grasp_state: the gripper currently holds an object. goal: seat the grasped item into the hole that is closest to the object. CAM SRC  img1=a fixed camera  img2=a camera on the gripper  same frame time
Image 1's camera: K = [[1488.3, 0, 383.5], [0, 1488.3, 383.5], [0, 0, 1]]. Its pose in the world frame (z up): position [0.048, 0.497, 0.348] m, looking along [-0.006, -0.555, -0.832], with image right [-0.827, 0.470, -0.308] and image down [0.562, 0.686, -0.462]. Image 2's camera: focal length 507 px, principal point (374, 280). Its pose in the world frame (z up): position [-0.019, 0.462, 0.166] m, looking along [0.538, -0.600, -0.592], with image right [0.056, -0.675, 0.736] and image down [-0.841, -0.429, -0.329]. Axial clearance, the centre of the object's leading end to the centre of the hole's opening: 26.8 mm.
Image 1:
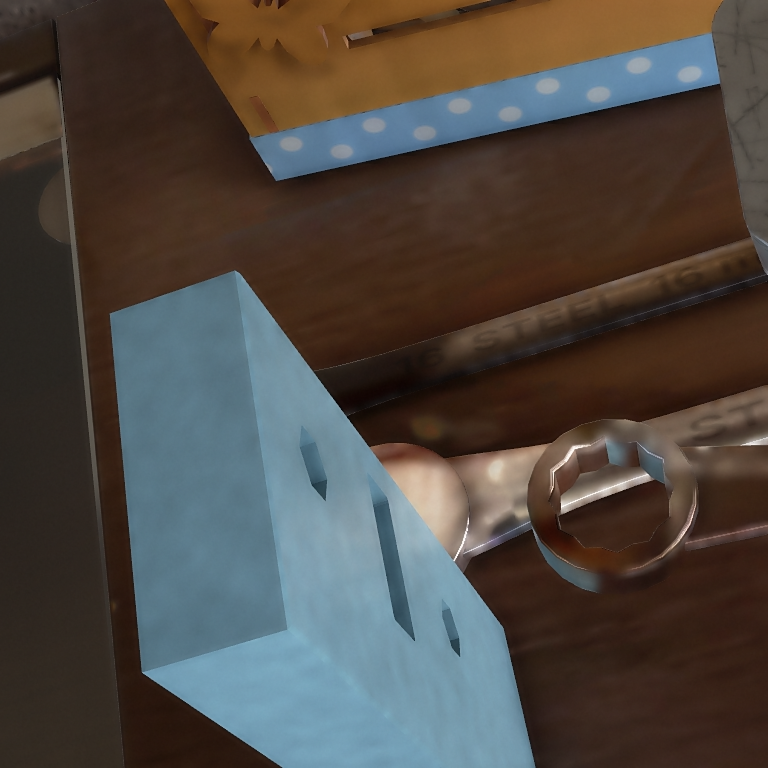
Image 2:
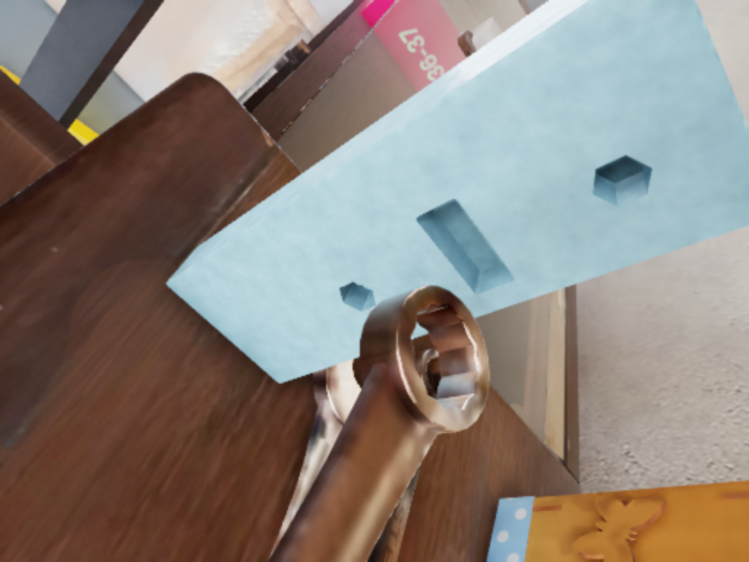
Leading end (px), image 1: (529, 515)
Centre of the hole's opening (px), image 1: (390, 555)
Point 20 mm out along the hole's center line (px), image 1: (494, 524)
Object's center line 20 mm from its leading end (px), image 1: (642, 502)
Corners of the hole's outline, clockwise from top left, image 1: (366, 470), (387, 498), (415, 642), (394, 619)
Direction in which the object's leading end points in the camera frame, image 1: [-0.98, 0.13, 0.17]
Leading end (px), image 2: (451, 315)
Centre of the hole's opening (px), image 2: (466, 249)
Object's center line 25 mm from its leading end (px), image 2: (408, 394)
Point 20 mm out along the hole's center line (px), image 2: (453, 299)
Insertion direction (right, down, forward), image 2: [0.28, -0.65, 0.71]
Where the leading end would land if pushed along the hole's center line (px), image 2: (468, 245)
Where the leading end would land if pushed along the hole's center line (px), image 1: (389, 557)
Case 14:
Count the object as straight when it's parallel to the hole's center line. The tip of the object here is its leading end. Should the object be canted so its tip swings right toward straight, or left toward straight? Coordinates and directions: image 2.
Left
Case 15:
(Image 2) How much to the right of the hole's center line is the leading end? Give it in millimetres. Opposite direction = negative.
0
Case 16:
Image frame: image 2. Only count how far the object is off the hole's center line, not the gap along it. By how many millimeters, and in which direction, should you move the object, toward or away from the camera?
2 mm away from the camera
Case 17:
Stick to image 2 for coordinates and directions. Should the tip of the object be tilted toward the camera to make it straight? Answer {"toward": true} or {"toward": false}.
{"toward": true}
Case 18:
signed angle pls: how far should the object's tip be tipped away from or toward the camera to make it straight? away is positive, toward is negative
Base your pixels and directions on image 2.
-2°
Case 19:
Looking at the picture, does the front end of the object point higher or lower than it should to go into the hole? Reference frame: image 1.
higher
